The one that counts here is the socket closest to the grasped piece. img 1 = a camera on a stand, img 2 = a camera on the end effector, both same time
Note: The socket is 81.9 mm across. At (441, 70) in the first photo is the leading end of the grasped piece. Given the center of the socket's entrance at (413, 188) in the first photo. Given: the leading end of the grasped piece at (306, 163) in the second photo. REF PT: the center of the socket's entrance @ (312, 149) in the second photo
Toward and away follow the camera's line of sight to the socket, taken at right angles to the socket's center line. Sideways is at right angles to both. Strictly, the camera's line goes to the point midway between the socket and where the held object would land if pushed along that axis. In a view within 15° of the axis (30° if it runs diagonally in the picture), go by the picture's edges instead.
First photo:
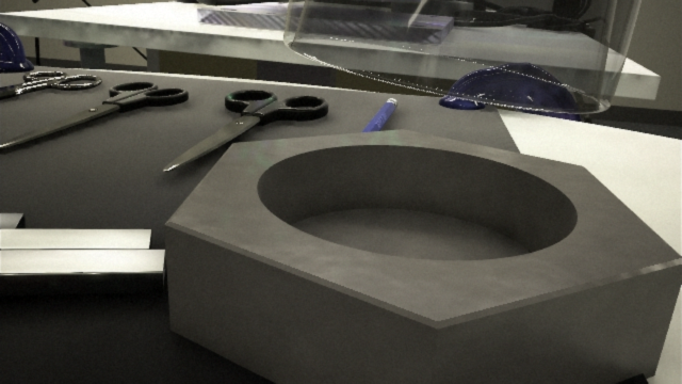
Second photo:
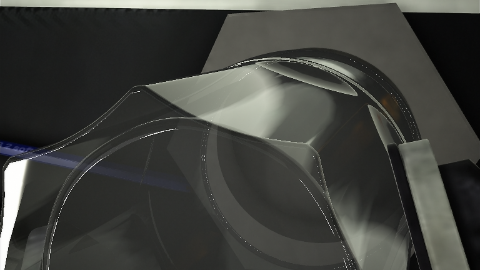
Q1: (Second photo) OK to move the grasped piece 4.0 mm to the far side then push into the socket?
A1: No. Swing the grasped piece's back end 4 deg right and 6 deg to the far side, pivoting on its leading end. Then make that move, and push it straight in.
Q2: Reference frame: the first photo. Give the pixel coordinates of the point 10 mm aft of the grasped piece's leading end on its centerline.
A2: (451, 28)
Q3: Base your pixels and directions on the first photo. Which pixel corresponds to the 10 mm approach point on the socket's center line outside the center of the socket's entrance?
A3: (417, 152)
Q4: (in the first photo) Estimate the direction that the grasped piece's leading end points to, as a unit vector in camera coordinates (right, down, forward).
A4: [-0.17, 0.93, 0.34]
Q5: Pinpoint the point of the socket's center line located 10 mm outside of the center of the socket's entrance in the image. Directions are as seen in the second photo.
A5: (309, 156)
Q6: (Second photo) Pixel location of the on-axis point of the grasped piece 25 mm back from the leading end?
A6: (292, 177)
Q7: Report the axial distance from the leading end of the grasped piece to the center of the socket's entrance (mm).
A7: 31.4
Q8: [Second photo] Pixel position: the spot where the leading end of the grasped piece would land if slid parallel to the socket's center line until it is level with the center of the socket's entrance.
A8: (316, 140)
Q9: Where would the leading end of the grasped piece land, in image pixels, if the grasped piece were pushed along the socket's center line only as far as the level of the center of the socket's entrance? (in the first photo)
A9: (427, 191)
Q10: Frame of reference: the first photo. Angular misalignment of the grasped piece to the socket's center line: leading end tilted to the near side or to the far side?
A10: Near side
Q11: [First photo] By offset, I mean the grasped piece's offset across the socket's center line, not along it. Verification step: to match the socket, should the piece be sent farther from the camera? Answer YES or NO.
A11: YES
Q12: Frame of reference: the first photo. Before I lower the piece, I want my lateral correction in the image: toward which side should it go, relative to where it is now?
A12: The left.
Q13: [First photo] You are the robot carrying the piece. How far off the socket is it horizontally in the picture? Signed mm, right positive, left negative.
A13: +3.8 mm
